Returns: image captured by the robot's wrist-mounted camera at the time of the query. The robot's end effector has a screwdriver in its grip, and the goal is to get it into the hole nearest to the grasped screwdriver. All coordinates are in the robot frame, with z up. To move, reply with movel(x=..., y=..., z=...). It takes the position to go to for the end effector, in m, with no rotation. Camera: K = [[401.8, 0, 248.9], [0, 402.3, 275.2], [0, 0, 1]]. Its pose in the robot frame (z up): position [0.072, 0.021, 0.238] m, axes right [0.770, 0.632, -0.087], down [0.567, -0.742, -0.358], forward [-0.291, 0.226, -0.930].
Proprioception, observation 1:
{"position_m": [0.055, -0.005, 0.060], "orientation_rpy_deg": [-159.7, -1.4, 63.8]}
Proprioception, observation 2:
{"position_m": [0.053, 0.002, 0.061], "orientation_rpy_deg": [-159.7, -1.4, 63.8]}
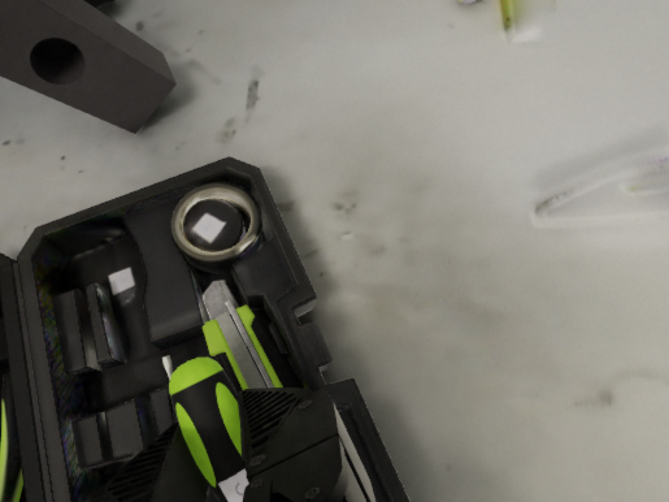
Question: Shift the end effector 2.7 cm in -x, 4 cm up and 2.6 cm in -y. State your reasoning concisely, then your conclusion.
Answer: Now at [0.053, 0.002, 0.061]
Move by [-0.027, -0.026, 0.040]
x: 0.053 - 0.027 = 0.026
y: 0.002 - 0.026 = -0.024
z: 0.061 + 0.040 = 0.101
So: movel(x=0.026, y=-0.024, z=0.101)

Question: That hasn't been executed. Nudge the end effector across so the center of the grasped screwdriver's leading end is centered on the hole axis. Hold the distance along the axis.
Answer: movel(x=0.045, y=-0.012, z=0.062)
